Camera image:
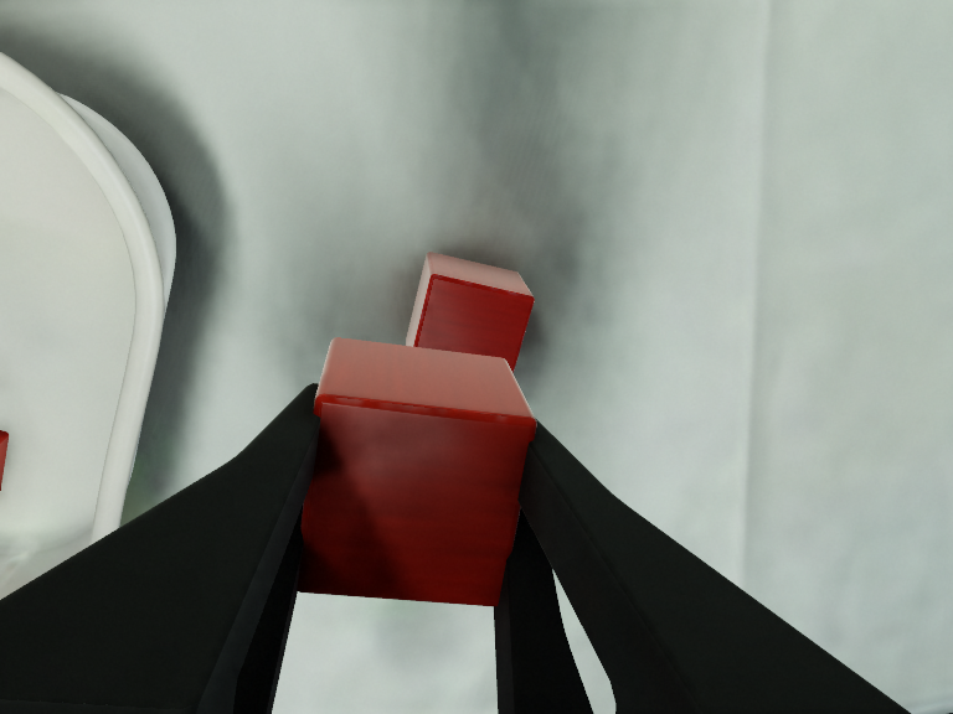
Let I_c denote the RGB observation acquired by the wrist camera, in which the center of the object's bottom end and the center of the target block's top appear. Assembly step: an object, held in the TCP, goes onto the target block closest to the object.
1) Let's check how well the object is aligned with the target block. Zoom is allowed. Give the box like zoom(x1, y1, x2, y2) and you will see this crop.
zoom(80, 50, 660, 630)
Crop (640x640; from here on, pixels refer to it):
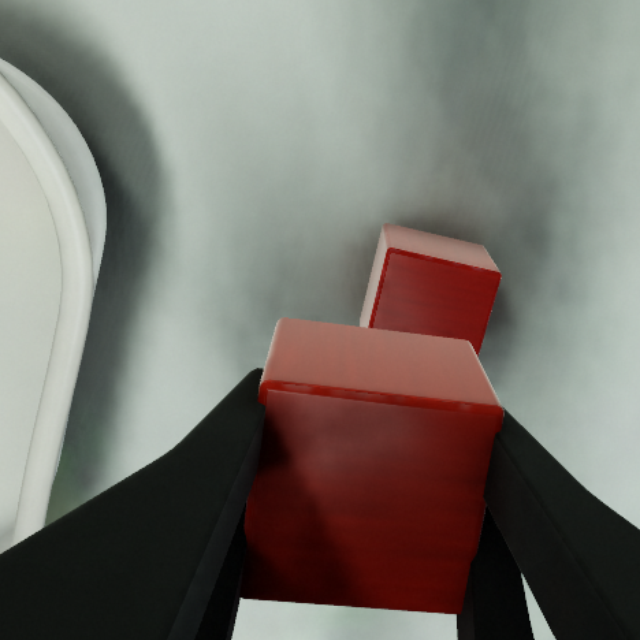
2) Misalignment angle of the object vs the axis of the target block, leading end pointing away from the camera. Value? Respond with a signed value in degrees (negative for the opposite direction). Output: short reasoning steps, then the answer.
If it were straight, the object would be seen about 25° from end-on
It's seen about 22° from end-on
Its tail end leans 25 - 22 = 3° toward the camera, so its leading end points away from the camera
=> +3
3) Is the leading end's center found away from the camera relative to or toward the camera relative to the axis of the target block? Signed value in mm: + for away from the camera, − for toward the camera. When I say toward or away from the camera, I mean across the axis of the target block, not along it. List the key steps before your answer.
Leading end at [363, 417], target block at [431, 317]
Gap along the axis ≈ 79.9 mm
Pushed straight on, it lands at [358, 283]
Its miss has a component of 46.5 px toward the camera
Scale that way ≈ 3.67 px/mm
Offset = 46.5 / 3.67 = 12.7 mm
=> -12.7
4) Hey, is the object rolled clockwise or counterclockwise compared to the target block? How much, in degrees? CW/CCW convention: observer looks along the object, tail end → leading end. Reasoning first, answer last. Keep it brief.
Across its leading end, its midline runs from [267, 406] to [456, 427]
Matched to the target block, that would run from [268, 398] to [454, 434]
So it's rolled about 5° counterclockwise
=> 5 deg counterclockwise
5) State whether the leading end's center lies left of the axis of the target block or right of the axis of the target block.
Left
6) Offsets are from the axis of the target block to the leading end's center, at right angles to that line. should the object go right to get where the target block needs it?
yes
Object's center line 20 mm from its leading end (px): [366, 470]
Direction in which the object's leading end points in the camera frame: [-0.11, -0.29, 0.95]
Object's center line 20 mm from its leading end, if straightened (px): [365, 476]
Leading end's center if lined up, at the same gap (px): [474, 464]
